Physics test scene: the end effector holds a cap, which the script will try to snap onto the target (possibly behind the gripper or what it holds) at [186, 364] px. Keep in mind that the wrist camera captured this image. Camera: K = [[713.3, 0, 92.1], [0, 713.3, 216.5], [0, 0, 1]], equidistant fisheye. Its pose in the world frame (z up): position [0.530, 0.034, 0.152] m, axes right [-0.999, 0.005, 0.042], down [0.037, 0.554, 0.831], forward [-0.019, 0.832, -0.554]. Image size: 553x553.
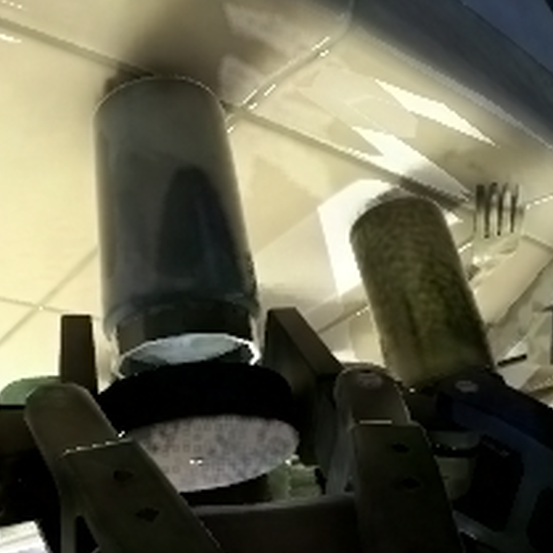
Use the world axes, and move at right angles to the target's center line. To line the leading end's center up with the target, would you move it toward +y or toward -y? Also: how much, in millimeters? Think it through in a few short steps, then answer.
Move to the right ≈ 0.2 mm, along [-0.99, -0.15, 0.00]
Move away from the viewer ≈ 24.3 mm, along [-0.15, 0.99, 0.00]
y: 0.2 × -0.15 + 24.3 × 0.99 = 24.0 mm
Answer: 24.0 mm +y

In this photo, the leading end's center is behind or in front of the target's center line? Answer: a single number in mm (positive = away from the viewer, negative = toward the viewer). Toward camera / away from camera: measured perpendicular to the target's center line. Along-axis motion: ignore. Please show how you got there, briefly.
Leading end at [190, 408], target at [186, 364]
Gap along the axis ≈ 19.7 mm
Pushed straight on, it lands at [181, 326]
Its miss has a component of 38.4 px toward the viewer
Scale that way ≈ 1.58 px/mm
Offset = 38.4 / 1.58 = 24.3 mm
Answer: -24.3

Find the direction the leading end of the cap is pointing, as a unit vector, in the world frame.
[-0.01, 0.11, -0.99]

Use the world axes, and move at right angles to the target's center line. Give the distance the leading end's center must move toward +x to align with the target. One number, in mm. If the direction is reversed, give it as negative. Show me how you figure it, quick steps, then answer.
Move to the right ≈ 0.2 mm, along [-0.99, -0.15, 0.00]
Move away from the viewer ≈ 24.3 mm, along [-0.15, 0.99, 0.00]
x: 0.2 × -0.99 + 24.3 × -0.15 = -3.8 mm
Answer: -3.8

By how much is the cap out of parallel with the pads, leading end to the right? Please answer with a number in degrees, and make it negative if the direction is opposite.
0

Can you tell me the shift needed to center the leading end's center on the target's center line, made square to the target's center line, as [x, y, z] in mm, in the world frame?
[-3.8, 24.0, 0.0]

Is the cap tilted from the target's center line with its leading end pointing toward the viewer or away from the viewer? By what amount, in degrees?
6° away

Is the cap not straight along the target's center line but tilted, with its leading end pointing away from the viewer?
Yes

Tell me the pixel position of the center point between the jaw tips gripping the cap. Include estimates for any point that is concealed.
[177, 349]

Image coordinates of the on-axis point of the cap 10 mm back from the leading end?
[195, 450]

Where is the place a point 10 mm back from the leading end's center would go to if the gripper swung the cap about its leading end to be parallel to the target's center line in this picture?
[194, 452]
